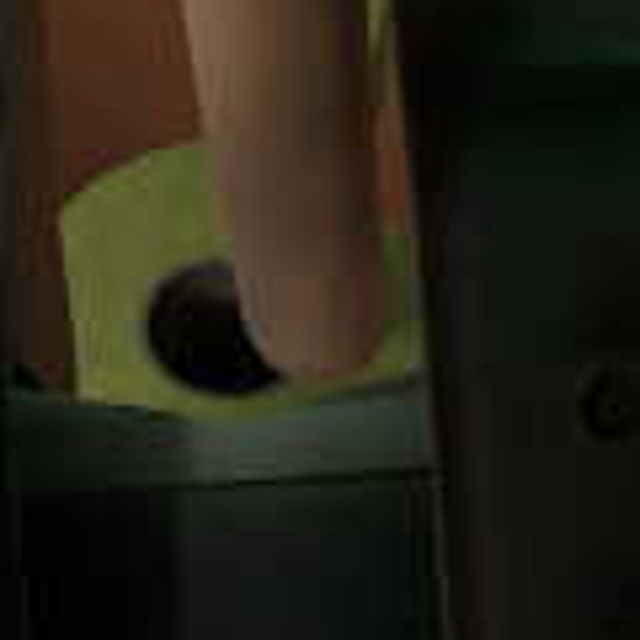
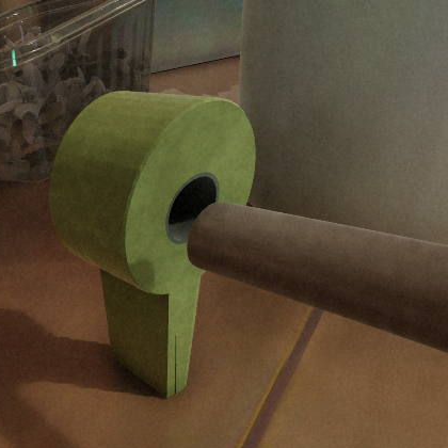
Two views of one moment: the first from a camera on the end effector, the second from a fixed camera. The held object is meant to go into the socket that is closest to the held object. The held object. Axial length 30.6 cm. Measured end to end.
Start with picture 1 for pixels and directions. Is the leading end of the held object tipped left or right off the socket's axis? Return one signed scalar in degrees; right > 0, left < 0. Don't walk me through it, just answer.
4

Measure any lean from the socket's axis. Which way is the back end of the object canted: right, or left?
It's canted left.

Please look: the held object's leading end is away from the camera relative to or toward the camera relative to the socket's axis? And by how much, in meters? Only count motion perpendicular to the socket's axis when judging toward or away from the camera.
toward, 0.0041 m

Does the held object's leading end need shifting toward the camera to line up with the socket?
no

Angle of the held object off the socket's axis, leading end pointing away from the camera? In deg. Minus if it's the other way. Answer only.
0
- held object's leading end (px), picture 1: (319, 330)
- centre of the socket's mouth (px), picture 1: (223, 329)
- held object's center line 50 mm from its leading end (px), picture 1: (278, 88)
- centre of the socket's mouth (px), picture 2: (192, 209)
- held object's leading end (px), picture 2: (200, 233)
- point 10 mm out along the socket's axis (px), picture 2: (232, 221)
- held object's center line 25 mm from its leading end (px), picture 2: (343, 270)
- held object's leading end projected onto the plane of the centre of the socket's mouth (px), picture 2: (160, 219)
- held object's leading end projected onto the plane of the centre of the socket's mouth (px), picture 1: (318, 372)
